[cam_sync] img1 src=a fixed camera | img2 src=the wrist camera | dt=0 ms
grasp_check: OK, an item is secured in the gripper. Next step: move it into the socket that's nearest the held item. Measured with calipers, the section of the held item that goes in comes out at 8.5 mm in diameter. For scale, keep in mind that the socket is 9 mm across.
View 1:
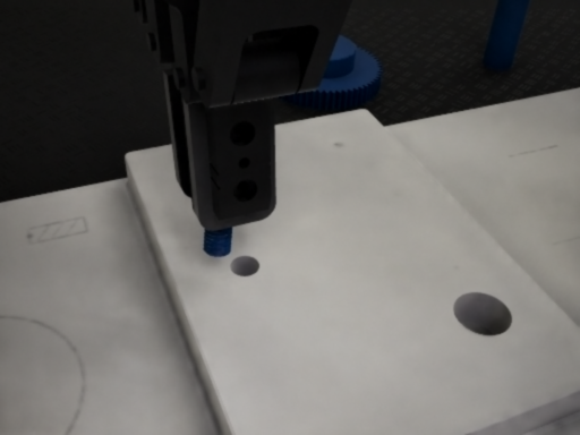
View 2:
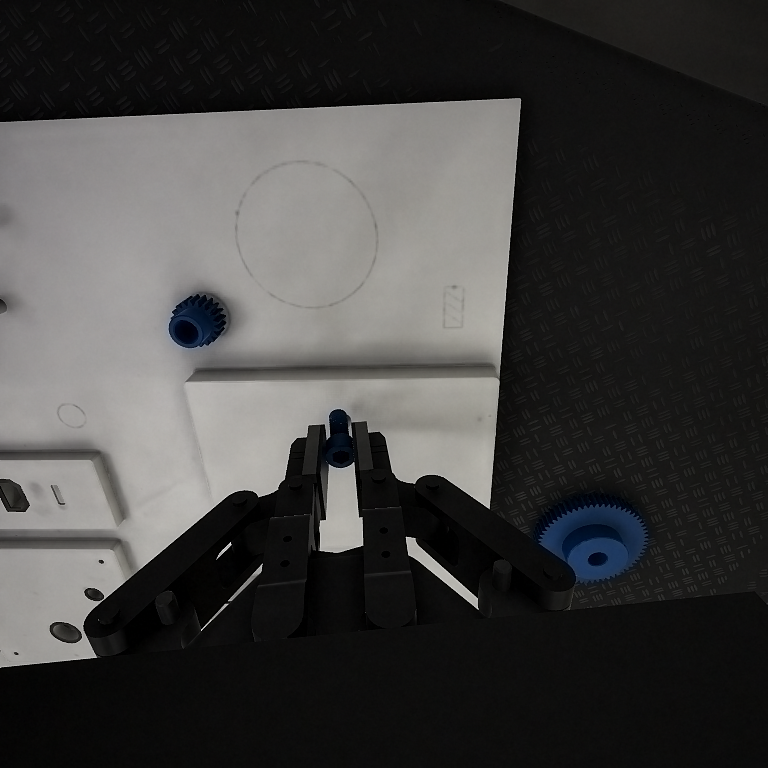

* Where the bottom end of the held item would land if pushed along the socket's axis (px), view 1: (218, 272)
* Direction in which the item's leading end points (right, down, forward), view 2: [-0.12, -0.55, 0.83]

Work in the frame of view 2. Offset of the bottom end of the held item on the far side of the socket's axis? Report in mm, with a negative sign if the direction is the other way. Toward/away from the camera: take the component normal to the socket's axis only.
-8.4
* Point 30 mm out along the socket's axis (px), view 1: (244, 189)
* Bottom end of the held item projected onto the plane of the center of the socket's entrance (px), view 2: (340, 405)

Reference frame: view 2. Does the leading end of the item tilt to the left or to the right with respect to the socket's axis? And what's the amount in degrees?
11° left

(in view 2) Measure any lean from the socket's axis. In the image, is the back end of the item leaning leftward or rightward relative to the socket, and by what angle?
Rightward, 11°
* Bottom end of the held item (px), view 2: (337, 415)
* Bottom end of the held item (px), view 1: (217, 250)

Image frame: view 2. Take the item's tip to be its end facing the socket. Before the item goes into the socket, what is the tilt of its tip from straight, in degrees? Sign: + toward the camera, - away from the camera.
+4°

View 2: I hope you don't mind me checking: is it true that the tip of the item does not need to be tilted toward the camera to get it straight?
Yes
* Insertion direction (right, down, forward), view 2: [0.04, -0.45, 0.89]
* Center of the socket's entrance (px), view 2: (342, 421)
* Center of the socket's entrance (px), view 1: (244, 265)
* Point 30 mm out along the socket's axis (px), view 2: (333, 456)
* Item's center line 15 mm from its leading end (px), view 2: (339, 436)
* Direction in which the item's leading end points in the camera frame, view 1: [-0.09, 0.88, 0.47]
